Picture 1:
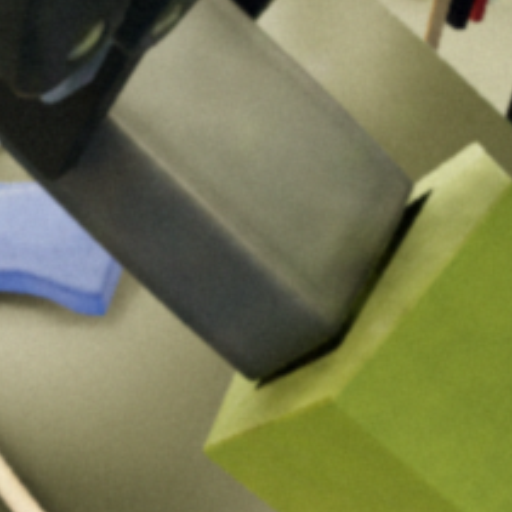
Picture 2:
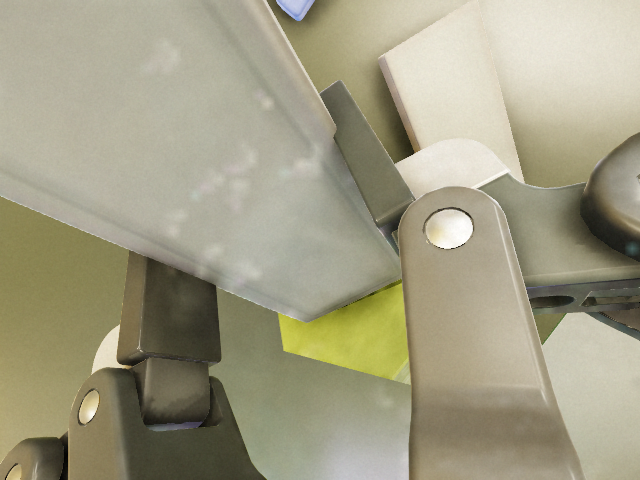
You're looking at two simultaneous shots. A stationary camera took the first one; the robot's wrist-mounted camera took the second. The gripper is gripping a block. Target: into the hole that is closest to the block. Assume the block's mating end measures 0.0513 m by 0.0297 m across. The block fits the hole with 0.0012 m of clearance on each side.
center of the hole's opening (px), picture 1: [347, 284]
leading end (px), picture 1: [341, 282]
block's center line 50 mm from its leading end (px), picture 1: [167, 114]
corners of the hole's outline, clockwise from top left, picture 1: [352, 243], [435, 185], [339, 348], [250, 393]
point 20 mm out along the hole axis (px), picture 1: [280, 219]
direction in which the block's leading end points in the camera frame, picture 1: [0.69, 0.68, 0.25]
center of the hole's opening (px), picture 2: [353, 265]
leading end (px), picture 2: [348, 269]
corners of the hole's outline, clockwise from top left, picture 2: [294, 259], [397, 210], [428, 272], [308, 321]
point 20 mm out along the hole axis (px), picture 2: [335, 245]
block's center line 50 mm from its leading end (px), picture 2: [283, 210]
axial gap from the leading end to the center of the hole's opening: 2.0 mm
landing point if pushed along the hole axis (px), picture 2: [349, 271]
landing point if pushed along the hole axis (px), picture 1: [348, 288]

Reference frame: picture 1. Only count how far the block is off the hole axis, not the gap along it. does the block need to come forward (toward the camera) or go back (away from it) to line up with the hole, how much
back, 3.3 mm

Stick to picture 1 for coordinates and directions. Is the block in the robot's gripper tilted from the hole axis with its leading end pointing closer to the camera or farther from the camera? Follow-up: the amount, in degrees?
farther, 1 deg

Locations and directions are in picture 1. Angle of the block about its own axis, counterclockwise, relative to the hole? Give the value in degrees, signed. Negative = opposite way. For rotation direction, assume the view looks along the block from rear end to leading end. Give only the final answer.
+3

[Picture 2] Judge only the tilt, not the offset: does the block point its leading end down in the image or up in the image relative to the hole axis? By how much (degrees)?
0 deg

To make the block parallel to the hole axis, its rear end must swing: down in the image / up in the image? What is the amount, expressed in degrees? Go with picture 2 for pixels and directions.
0 deg
